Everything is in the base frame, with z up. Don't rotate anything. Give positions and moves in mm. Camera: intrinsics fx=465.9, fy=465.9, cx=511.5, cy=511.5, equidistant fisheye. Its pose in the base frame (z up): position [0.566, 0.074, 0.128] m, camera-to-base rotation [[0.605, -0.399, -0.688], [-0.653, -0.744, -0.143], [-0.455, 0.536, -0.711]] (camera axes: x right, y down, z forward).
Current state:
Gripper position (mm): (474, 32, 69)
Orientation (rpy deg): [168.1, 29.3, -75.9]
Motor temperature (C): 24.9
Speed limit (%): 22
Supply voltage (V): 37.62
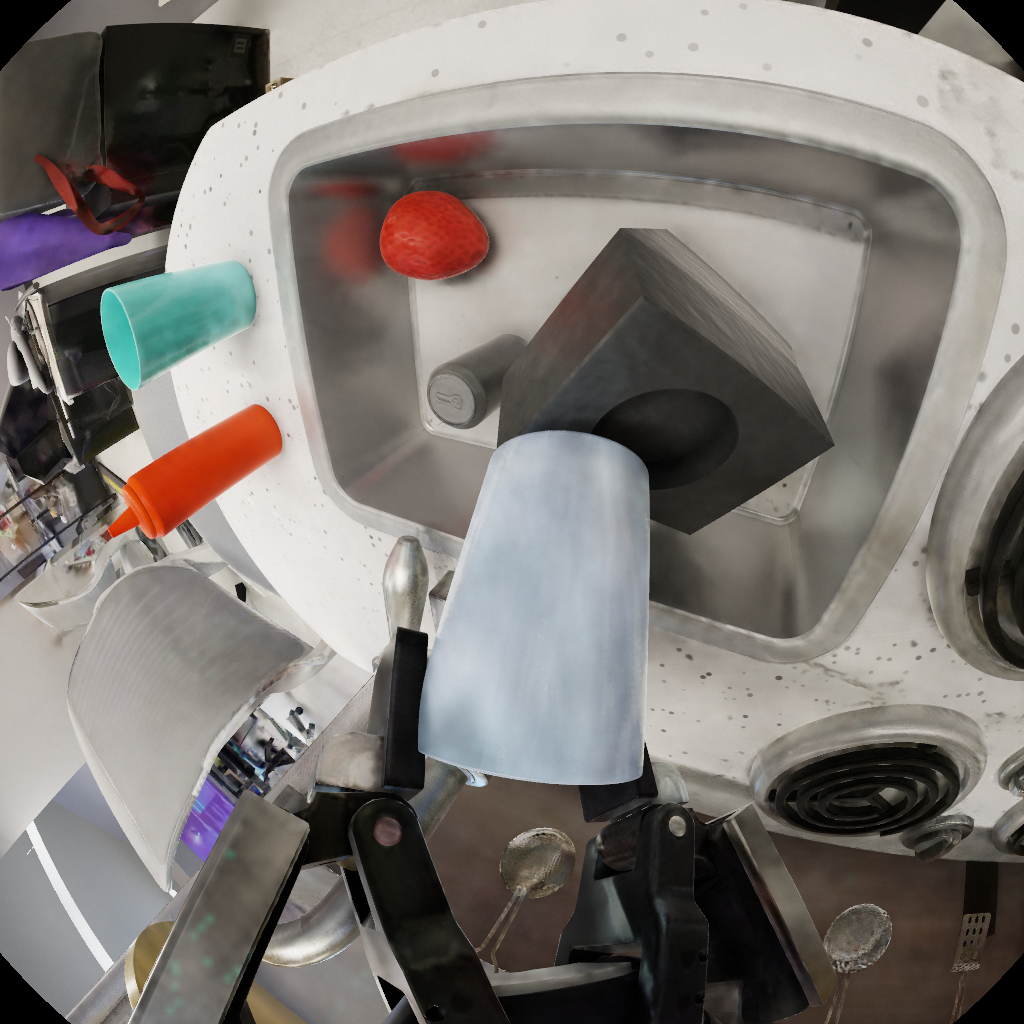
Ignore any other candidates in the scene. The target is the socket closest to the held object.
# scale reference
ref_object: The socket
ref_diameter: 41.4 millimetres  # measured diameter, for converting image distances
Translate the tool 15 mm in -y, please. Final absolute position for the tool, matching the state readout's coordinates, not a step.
(474, 17, 69)

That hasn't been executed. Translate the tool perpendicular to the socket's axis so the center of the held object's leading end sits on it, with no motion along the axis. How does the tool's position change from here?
(13, -20, -12)
